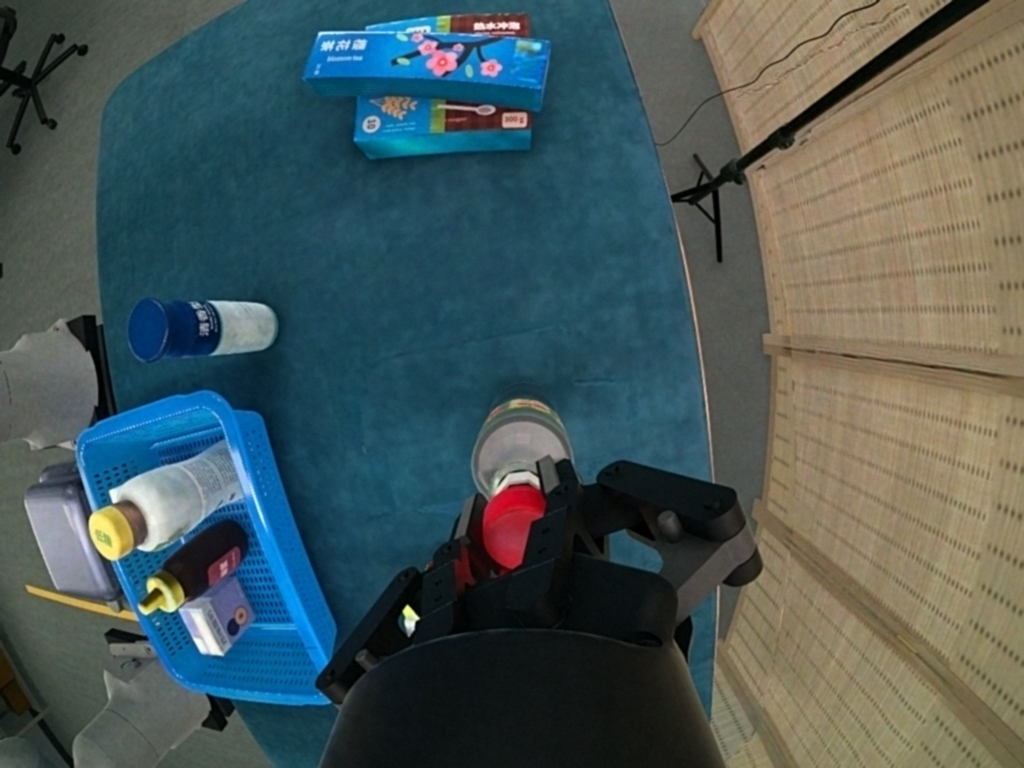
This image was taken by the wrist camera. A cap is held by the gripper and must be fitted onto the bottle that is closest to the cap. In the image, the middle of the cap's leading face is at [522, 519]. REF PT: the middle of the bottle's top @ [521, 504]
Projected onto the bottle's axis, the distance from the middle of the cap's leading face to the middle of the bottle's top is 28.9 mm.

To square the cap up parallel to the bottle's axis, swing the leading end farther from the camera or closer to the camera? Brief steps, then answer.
If it were straight, the cap would be seen about 24° from end-on
It's seen about 29° from end-on
Its rear end leans 29 - 24 = 5° farther from the camera, so its leading end points closer to the camera
=> farther

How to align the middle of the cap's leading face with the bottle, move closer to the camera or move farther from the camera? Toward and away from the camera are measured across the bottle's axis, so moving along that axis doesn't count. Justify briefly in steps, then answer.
Leading end at [522, 519], bottle at [521, 504]
Gap along the axis ≈ 28.9 mm
Pushed straight on, it lands at [522, 494]
Its miss has a component of 9.5 px closer to the camera
Scale that way ≈ 2.01 px/mm
Offset = 9.5 / 2.01 = 4.7 mm
=> farther

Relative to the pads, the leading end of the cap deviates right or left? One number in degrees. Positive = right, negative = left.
0
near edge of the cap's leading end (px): [522, 485]
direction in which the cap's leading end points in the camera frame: [0.01, -0.22, 0.98]
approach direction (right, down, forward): [0.03, -0.12, 0.99]
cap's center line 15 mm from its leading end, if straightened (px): [521, 535]
